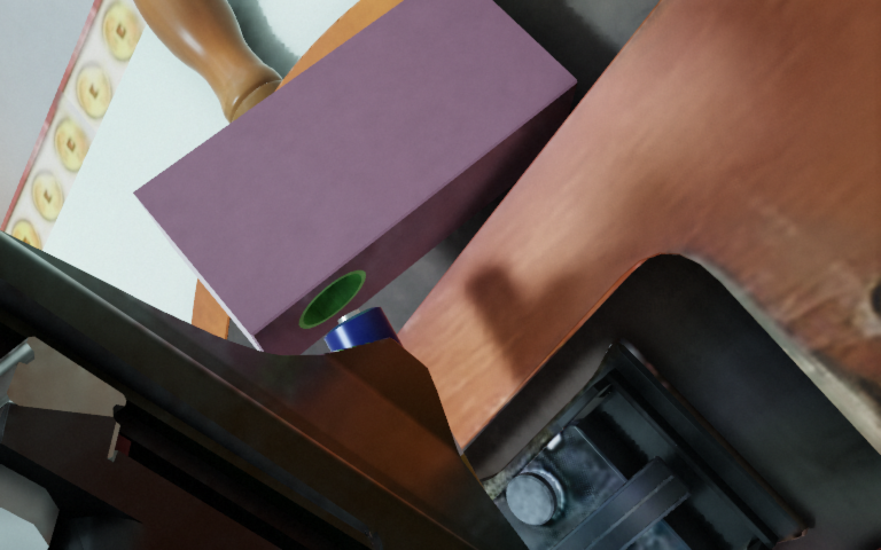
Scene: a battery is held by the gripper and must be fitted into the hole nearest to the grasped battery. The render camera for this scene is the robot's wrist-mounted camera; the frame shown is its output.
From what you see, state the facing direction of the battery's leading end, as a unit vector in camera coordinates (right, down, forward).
[-0.50, -0.86, 0.09]
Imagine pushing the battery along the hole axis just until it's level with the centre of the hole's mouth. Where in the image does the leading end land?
[325, 289]
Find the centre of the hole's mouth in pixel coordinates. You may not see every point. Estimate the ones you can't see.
[332, 299]
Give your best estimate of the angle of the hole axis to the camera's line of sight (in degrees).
72 deg
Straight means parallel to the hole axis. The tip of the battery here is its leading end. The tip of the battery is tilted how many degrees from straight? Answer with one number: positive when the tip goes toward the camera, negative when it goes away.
+11°
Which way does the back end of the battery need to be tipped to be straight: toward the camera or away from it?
The back end needs to be tipped toward the camera.
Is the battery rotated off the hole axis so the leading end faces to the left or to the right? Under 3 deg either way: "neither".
Right
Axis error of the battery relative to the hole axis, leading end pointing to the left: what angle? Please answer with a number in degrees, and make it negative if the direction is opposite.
-12
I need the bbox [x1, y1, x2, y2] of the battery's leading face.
[324, 301, 371, 328]
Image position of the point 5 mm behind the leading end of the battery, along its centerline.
[359, 334]
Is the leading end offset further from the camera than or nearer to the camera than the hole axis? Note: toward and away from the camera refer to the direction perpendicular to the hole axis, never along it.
Nearer
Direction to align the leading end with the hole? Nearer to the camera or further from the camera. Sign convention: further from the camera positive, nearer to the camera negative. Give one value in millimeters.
8.8
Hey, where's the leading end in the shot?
[348, 315]
